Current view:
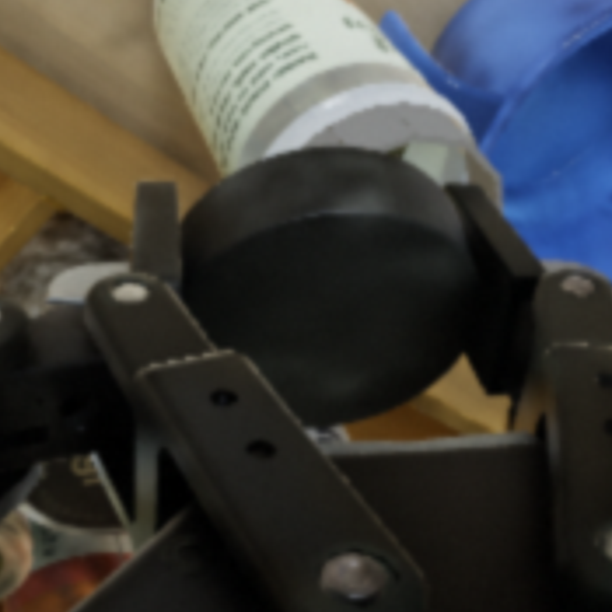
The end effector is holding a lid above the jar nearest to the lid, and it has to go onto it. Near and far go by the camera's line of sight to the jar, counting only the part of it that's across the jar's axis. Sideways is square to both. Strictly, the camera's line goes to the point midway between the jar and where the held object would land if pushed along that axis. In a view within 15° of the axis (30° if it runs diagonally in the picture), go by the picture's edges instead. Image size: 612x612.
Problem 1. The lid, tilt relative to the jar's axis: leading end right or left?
right

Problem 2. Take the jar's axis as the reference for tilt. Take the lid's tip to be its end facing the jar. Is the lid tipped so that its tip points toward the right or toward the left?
Its tip points toward the right.

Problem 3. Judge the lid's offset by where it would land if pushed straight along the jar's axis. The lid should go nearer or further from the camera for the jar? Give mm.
Further, 11 mm.

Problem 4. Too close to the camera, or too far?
Too close.

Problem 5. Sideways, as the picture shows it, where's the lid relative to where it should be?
Too far left

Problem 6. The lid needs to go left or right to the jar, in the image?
Right

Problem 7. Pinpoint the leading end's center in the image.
(315,267)

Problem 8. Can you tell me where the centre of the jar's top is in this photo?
(395,241)

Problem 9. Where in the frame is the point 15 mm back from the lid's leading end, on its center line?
(327,332)

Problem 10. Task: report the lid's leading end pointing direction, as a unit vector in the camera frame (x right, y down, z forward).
[-0.01, -0.58, 0.82]

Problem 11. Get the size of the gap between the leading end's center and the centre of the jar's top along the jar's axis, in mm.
5 mm

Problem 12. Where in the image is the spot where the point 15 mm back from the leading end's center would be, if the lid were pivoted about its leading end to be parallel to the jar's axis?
(346,326)

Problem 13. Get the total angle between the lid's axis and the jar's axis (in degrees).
12 deg
